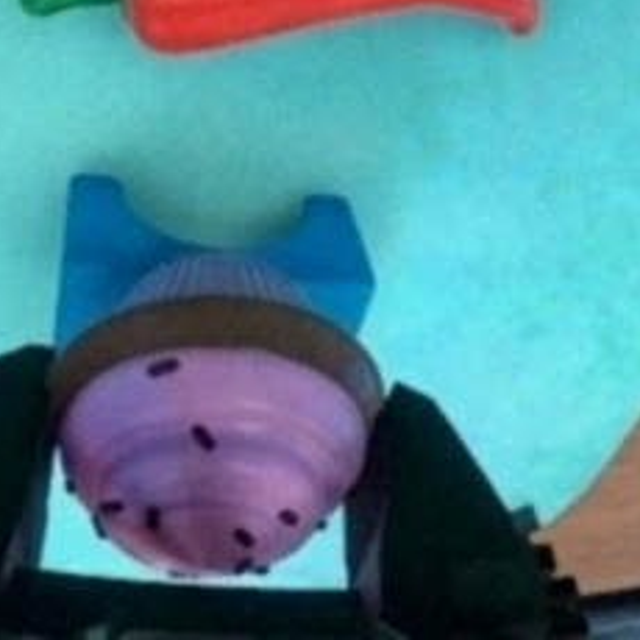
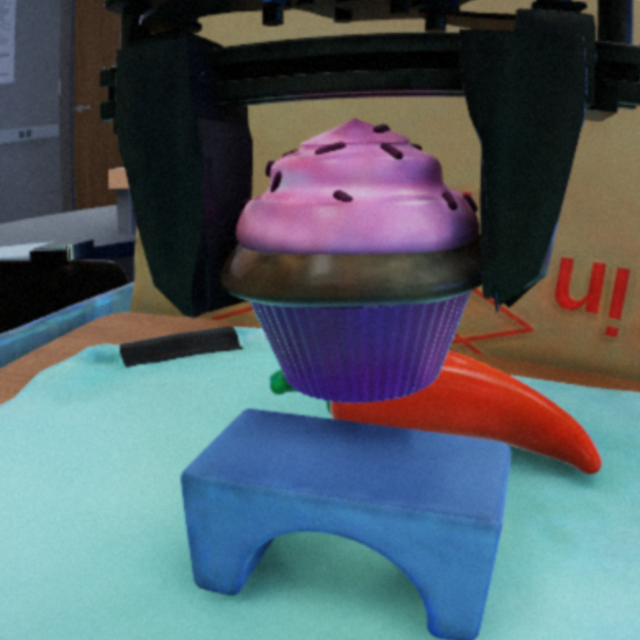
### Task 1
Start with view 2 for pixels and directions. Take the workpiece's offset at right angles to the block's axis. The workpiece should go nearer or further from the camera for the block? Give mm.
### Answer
Nearer, 14.7 mm.

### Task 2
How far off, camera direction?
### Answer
14.7 mm too far from the camera.

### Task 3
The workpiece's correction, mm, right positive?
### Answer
-1.1 mm

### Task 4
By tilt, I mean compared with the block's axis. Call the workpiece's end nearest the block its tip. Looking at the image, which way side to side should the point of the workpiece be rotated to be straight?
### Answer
Left
